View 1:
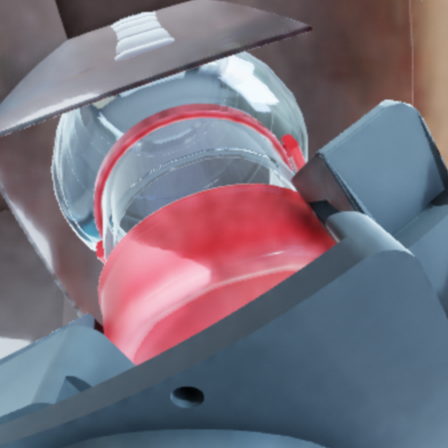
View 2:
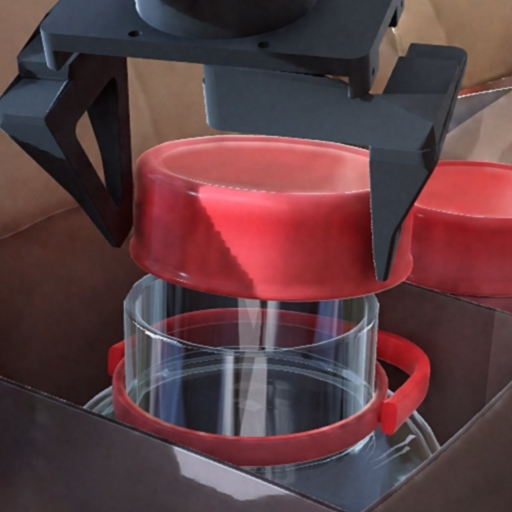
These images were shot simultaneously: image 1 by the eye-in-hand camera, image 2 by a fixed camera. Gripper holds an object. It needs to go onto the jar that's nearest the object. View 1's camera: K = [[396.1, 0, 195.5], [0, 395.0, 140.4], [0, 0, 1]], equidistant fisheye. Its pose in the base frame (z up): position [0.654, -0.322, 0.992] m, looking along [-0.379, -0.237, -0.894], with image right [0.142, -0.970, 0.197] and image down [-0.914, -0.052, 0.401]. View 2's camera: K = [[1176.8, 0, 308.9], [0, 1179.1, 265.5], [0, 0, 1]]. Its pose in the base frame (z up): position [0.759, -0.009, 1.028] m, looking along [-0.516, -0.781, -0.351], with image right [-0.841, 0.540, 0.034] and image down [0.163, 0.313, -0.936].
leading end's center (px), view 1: (223, 285)
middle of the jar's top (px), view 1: (213, 247)
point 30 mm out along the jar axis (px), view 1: (230, 292)
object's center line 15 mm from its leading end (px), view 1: (233, 310)
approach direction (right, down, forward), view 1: [-0.20, -0.40, 0.89]
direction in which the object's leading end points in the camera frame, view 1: [-0.22, -0.46, 0.86]
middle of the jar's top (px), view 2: (252, 298)
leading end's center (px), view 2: (271, 255)
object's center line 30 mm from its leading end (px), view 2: (276, 179)
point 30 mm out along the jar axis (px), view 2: (253, 225)
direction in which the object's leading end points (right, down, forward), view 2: [-0.07, 0.95, 0.30]
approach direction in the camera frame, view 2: [-0.03, 0.94, 0.35]
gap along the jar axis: 15.3 mm
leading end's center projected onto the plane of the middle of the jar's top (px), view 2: (270, 291)
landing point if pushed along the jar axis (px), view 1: (215, 263)
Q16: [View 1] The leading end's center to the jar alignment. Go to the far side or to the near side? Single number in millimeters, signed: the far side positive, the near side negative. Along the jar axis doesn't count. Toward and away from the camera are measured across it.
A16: -10.4
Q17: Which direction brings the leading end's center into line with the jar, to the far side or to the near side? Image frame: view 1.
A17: near side
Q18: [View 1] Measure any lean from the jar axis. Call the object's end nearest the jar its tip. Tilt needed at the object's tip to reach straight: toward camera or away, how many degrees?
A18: Away, 4°
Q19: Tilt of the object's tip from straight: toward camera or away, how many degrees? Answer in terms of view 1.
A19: Toward, 4°
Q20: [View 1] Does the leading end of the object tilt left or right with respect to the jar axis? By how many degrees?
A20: 0 deg
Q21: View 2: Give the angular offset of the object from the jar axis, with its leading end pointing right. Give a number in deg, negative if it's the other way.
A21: -2
